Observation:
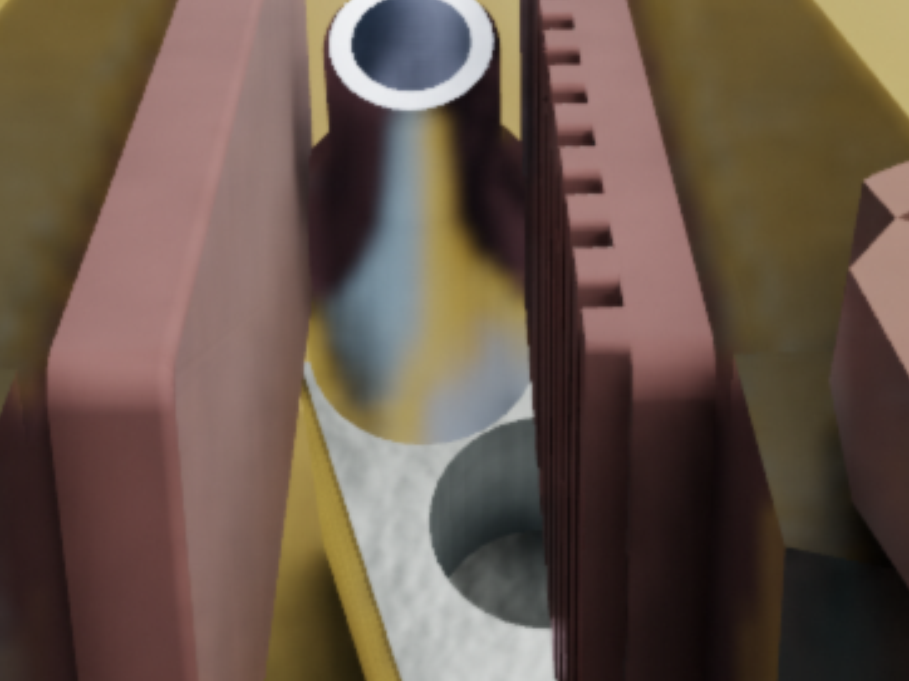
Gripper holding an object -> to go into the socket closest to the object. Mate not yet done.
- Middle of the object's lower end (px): (423, 347)
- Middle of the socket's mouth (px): (547, 520)
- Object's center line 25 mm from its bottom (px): (411, 42)
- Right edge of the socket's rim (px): (667, 520)
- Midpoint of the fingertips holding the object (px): (413, 76)
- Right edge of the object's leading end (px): (539, 347)
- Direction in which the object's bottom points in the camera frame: [0.04, 0.41, 0.91]
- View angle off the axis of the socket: 26.7 deg
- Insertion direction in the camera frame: [0.05, 0.42, 0.90]
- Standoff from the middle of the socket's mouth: 17.4 mm
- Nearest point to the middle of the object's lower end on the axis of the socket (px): (555, 367)
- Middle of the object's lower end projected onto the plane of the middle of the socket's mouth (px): (431, 502)
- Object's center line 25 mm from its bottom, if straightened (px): (408, 36)

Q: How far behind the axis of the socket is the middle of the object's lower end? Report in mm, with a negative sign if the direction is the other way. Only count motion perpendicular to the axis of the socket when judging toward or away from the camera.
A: 1.2

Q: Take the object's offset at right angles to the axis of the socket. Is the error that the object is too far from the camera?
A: Yes

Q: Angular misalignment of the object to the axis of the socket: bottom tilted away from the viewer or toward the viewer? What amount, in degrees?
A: Away, 0.6 deg
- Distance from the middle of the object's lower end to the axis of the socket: 6.8 mm
